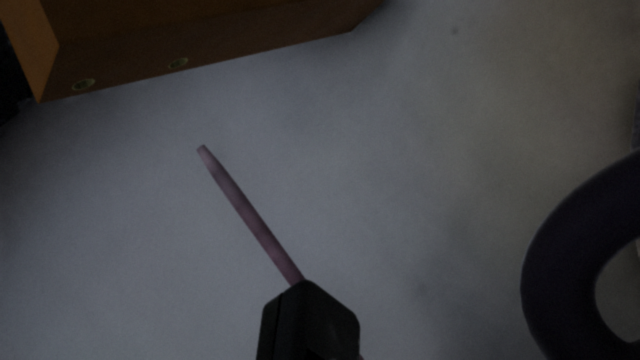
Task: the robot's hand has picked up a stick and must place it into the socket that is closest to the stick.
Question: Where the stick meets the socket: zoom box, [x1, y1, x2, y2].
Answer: [80, 30, 300, 250]
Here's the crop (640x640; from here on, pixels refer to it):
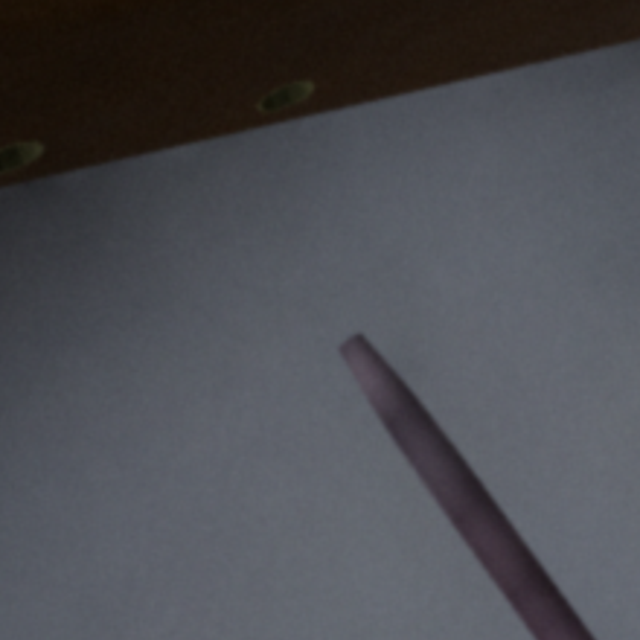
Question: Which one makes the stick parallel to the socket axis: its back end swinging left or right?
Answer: Left
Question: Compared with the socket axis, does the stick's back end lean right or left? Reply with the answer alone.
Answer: Right
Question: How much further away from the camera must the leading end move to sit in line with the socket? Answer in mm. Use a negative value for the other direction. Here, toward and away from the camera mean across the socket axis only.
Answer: -4.3
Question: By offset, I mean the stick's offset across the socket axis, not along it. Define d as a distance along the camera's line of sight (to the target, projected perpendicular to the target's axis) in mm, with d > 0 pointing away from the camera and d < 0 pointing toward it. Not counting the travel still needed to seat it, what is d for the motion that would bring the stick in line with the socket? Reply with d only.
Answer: -4.3
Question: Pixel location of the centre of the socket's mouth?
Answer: [285, 96]
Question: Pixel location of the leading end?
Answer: [349, 341]
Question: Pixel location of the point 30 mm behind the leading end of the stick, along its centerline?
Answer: [543, 608]
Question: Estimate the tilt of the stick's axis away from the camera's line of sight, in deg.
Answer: 79.0°
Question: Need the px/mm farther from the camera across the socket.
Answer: 3.8
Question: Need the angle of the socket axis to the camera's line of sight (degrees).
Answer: 70.9°
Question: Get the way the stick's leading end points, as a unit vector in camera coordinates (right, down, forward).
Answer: [-0.59, -0.81, 0.04]
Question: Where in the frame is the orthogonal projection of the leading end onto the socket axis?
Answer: [386, 314]
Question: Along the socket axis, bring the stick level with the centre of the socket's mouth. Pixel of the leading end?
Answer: [252, 127]
